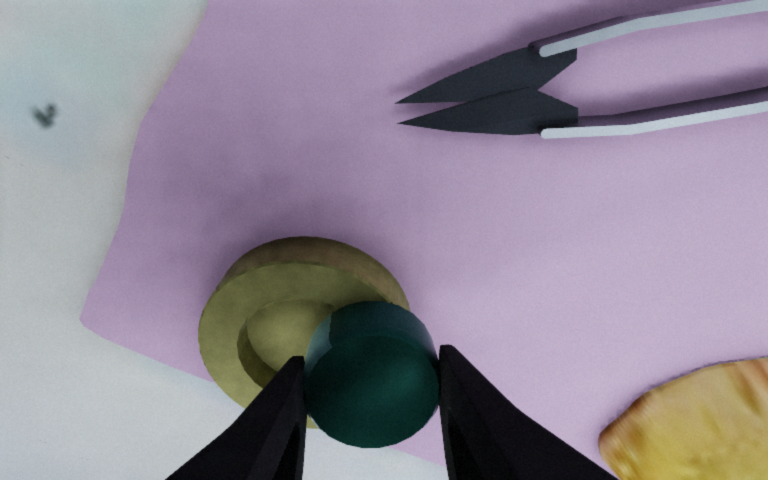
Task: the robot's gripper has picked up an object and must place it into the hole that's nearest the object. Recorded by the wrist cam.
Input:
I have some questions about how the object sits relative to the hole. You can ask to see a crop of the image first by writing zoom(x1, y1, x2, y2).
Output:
zoom(180, 40, 620, 480)
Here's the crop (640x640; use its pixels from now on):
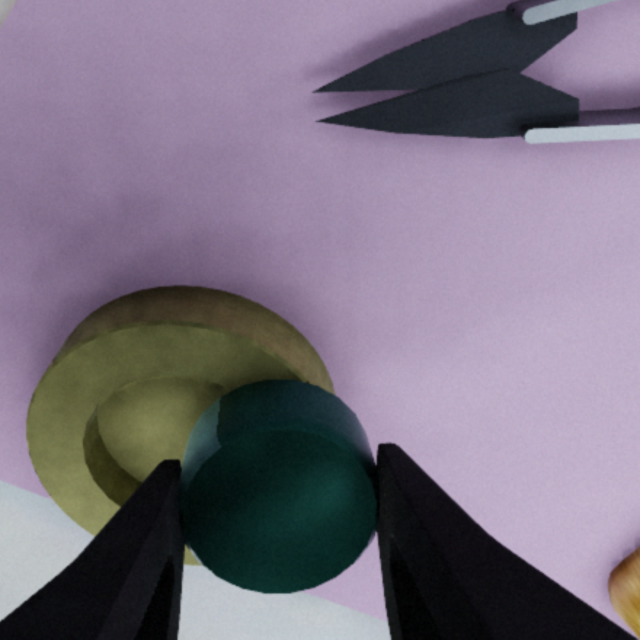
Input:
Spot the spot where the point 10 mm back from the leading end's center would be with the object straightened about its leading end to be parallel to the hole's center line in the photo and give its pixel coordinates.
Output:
(274, 504)
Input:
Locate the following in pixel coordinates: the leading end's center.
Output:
(277, 463)
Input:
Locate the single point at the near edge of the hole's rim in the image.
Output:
(193, 377)
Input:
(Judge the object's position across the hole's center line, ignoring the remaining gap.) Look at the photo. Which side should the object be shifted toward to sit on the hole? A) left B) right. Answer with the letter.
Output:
A
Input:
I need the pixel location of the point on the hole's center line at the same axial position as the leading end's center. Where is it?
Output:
(177, 472)
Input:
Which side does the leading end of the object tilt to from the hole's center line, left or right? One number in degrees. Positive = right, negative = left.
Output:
-3
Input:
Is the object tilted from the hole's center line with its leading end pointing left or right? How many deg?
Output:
Left, 3°
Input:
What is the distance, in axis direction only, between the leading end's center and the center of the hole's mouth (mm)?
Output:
4 mm
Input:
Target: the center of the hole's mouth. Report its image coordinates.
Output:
(181, 457)
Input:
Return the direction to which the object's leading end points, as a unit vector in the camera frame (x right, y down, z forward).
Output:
[-0.05, -0.31, 0.95]
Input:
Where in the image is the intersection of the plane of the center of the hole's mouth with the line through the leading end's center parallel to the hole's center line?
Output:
(279, 449)
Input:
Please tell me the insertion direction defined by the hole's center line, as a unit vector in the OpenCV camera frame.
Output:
[0.04, -0.46, 0.89]
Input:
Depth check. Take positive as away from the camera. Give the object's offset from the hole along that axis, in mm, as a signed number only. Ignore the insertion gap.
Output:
-6
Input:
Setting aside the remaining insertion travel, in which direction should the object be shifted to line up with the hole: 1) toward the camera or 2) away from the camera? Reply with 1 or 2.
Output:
2
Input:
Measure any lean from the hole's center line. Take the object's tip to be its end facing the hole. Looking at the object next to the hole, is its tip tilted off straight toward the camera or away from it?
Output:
Its tip is tilted off away from the camera.
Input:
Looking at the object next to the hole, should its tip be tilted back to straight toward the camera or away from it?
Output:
Its tip should be tilted back toward the camera.
